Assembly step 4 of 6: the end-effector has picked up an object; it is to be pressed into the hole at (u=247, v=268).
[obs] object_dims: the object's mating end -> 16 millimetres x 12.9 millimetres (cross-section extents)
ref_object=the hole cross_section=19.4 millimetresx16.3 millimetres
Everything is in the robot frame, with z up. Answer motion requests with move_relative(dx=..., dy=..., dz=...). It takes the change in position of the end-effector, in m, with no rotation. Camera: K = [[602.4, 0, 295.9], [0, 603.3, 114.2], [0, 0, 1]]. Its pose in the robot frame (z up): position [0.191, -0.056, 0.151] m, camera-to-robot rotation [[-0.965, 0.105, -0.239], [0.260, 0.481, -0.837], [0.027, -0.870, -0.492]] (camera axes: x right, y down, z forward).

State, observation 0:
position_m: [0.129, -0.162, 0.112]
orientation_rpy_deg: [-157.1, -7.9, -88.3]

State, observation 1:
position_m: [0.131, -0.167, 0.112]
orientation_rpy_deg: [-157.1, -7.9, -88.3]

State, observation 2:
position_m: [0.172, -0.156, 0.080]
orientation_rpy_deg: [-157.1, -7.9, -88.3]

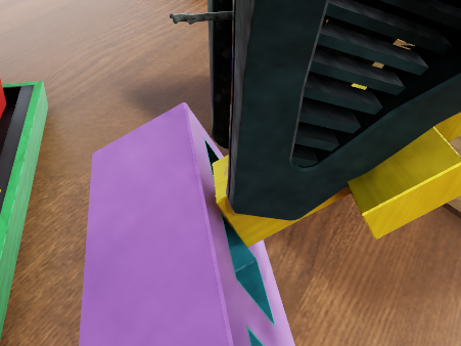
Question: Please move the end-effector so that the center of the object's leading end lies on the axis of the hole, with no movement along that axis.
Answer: move_relative(dx=-0.005, dy=0.007, dz=-0.010)
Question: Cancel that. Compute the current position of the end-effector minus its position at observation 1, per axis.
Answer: [0.041, 0.011, -0.032]
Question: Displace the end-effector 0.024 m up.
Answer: move_relative(dx=0.000, dy=0.000, dz=0.024)
